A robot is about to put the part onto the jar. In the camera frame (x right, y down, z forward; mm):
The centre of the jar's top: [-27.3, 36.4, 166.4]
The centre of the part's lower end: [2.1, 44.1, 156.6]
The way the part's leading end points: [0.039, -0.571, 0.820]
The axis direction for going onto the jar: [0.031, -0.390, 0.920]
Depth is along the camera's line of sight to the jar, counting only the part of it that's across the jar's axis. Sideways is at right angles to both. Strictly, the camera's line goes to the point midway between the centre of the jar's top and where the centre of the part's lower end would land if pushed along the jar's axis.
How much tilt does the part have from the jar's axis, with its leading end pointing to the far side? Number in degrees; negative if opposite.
-12
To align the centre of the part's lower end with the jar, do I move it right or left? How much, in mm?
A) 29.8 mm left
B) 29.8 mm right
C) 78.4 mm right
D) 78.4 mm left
A
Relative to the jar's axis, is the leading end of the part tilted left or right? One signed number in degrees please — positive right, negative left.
-1
